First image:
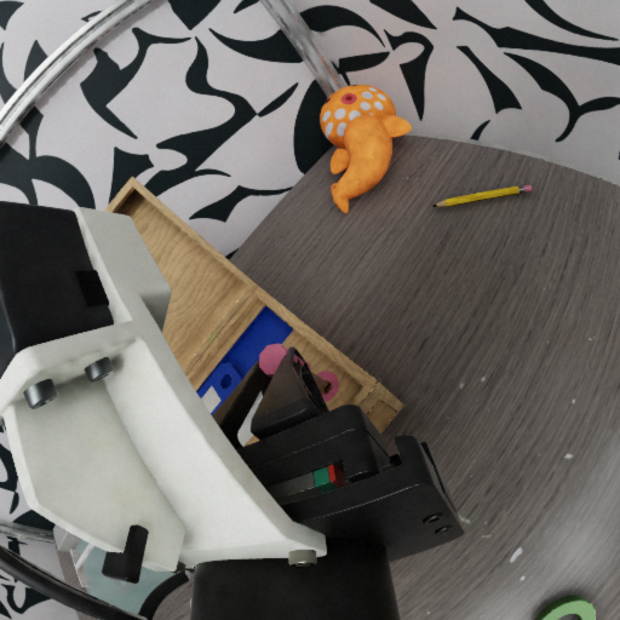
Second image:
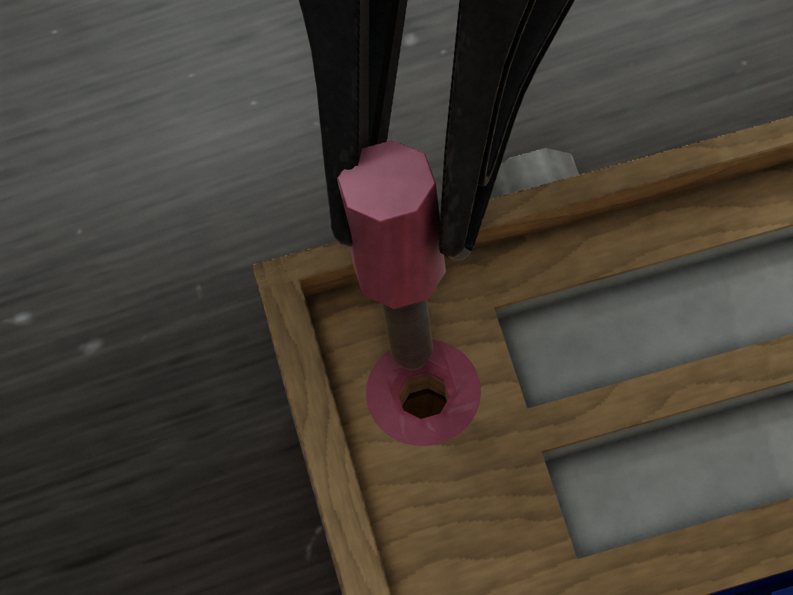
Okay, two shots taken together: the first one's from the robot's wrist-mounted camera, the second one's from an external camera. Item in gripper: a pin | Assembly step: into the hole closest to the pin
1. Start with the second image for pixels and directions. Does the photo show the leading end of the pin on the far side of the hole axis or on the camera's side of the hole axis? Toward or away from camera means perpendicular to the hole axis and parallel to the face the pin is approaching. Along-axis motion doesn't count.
Far side
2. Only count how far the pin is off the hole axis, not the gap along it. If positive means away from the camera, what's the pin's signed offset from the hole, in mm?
+2.5 mm
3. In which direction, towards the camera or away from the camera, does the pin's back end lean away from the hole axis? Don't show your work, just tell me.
Away
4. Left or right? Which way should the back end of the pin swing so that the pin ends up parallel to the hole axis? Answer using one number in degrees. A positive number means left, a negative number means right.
-1
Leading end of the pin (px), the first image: x=320, y=383
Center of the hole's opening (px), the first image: x=324, y=386
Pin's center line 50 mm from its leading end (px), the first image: x=282, y=364
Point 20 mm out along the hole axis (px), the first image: x=310, y=378
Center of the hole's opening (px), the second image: x=423, y=391
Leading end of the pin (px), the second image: x=413, y=358
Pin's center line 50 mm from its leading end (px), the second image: x=391, y=213
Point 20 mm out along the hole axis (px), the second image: x=419, y=351
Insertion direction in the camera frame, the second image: [0.05, 0.41, 0.91]
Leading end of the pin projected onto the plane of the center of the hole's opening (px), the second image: x=415, y=380
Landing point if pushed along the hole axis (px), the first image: x=327, y=387
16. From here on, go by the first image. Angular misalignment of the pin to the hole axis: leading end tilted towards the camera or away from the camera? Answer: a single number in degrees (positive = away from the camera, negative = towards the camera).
+6
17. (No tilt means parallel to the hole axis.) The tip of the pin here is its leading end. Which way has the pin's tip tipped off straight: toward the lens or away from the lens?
Away from the lens, by 6°.
